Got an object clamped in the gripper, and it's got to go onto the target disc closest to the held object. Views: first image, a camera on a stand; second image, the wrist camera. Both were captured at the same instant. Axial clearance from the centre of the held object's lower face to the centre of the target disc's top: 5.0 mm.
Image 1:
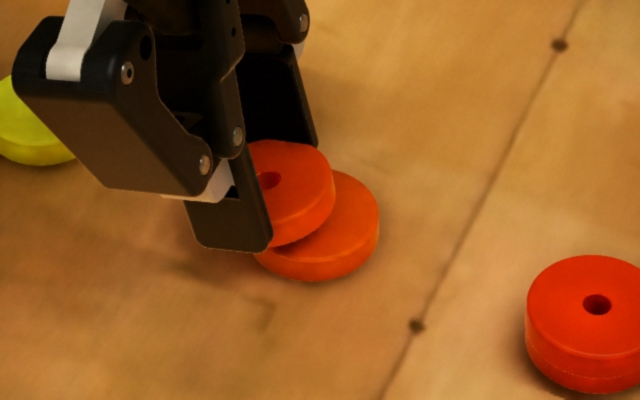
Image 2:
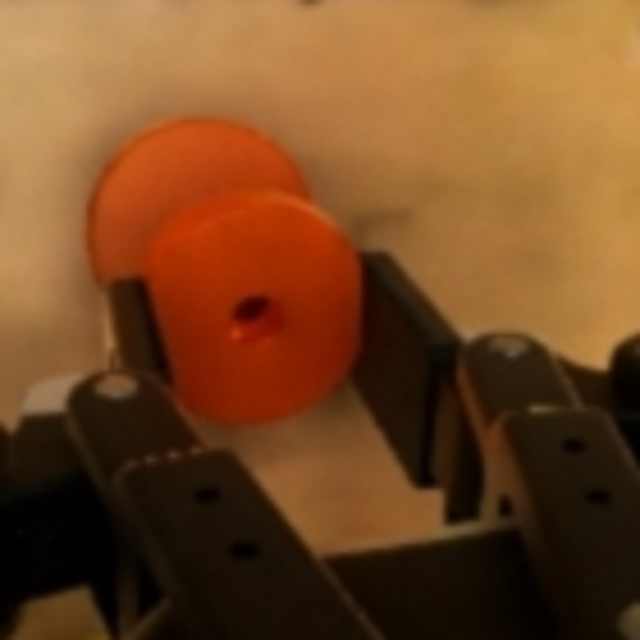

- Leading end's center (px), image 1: [272, 204]
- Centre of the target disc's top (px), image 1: [312, 212]
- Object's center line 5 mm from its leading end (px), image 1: [269, 191]
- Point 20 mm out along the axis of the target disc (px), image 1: [311, 161]
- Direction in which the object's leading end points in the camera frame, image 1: [0.15, 0.73, 0.67]
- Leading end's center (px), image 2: [245, 299]
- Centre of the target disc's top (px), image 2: [204, 235]
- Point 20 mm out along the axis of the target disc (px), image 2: [224, 255]
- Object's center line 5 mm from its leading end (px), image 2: [251, 310]
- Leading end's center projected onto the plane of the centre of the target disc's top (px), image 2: [240, 293]
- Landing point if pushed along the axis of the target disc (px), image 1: [272, 216]

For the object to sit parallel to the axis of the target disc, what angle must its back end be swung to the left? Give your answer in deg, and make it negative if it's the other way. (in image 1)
-8

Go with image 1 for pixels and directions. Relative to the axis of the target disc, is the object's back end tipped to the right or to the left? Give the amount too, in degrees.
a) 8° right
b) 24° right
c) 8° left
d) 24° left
c

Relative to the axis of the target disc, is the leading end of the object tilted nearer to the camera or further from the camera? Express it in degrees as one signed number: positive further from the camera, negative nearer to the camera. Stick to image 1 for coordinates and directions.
-3

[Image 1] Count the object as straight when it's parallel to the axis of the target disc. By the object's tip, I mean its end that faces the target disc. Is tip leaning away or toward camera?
toward

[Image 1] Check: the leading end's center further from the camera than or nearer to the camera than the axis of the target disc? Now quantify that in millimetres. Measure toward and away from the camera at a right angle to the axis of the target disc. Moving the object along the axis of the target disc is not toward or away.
Nearer, 1.3 mm

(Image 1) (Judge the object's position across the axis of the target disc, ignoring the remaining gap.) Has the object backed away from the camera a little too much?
No
